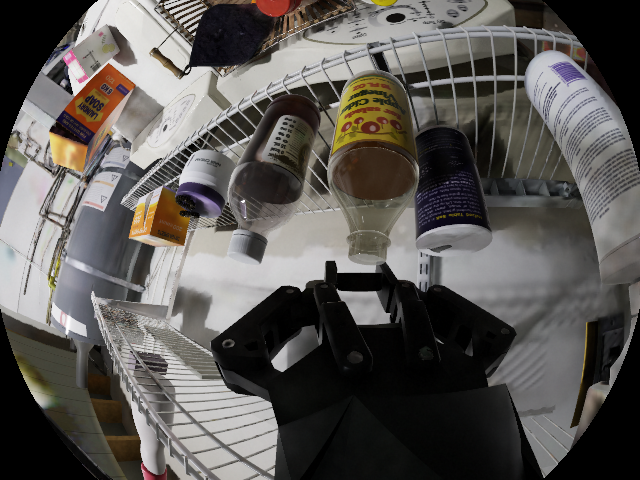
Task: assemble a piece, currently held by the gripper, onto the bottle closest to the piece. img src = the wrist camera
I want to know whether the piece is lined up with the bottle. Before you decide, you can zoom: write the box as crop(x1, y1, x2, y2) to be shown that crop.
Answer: crop(310, 240, 410, 340)
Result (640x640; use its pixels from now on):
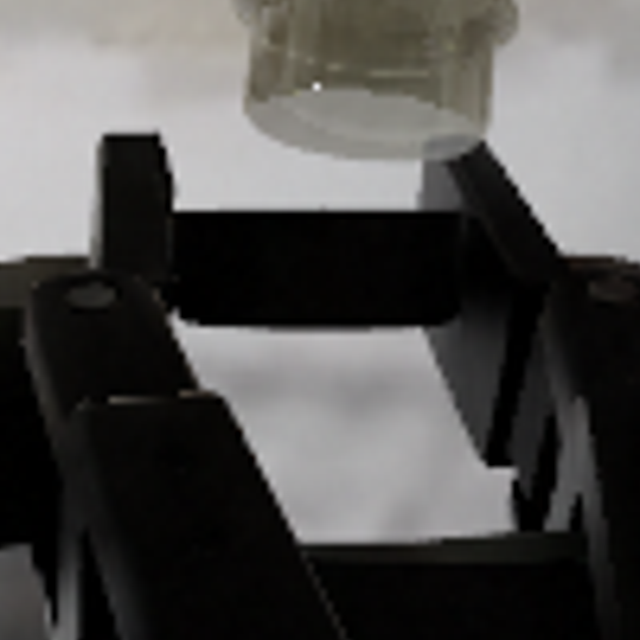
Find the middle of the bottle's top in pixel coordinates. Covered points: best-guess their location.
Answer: (364, 129)
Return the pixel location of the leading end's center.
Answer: (318, 211)
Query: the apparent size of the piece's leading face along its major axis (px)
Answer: 290 px
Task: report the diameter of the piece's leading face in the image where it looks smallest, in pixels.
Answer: 9 px
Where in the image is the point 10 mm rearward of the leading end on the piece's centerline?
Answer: (317, 307)
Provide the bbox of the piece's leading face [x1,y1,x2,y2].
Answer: [173, 207, 462, 215]
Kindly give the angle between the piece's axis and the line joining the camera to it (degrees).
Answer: 89 deg
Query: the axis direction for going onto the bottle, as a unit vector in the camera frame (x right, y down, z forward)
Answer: [0.16, -0.92, 0.35]
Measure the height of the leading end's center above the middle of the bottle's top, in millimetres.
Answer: 6.2 mm
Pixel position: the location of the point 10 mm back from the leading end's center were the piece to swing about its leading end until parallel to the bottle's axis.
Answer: (306, 305)
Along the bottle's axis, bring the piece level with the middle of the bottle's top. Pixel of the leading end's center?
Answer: (324, 154)
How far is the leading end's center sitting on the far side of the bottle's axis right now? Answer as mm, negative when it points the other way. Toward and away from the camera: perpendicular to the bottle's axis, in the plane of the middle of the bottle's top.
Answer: 10.4
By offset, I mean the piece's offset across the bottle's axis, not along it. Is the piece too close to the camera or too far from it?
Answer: Too far
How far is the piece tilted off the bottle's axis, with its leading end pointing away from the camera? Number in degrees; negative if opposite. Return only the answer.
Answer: -12
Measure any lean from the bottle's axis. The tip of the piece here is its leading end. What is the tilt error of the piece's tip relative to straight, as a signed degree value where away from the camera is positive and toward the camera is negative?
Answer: -12°
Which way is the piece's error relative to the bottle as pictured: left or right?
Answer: Left
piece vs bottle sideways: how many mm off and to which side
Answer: 3.7 mm, left
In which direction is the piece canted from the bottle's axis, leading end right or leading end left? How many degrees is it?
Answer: left, 6 deg
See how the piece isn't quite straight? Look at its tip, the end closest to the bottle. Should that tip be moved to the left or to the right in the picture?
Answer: Right
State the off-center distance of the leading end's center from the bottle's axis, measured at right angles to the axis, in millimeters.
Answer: 11.0 mm
